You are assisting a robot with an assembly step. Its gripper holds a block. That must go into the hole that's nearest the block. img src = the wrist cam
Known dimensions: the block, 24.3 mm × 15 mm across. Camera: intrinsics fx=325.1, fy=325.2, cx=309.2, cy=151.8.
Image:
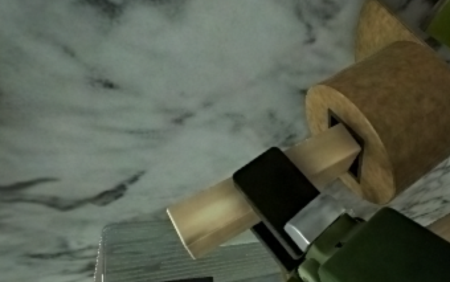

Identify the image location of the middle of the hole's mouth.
x=344, y=147
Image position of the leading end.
x=344, y=148
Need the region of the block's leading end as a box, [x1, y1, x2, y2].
[329, 121, 362, 172]
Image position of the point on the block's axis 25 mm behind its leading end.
x=299, y=172
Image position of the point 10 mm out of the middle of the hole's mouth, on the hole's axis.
x=328, y=158
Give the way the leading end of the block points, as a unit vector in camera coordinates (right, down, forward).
[0.82, -0.42, 0.39]
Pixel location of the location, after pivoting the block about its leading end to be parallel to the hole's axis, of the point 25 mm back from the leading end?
x=299, y=177
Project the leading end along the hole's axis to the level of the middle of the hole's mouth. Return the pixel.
x=349, y=145
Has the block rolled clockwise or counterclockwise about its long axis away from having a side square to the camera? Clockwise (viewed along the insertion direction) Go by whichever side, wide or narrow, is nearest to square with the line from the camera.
counterclockwise
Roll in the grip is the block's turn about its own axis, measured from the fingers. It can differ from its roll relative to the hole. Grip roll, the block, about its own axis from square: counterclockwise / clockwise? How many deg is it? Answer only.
0 degrees
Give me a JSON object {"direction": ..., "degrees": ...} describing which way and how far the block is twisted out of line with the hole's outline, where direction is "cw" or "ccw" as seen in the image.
{"direction": "cw", "degrees": 13}
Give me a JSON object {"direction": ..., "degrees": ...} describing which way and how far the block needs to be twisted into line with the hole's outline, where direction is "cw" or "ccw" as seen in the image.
{"direction": "ccw", "degrees": 13}
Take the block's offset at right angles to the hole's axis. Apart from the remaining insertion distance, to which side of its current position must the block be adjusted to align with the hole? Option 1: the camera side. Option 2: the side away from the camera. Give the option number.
2
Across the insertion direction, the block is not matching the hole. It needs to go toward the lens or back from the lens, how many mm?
Back from the lens, 7.2 mm.
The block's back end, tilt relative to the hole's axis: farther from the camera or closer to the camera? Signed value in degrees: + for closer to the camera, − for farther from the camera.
6
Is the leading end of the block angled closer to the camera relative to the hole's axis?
no
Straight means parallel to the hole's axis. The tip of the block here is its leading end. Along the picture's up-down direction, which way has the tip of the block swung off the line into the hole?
Downward
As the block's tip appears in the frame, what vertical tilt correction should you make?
Tip tilted up
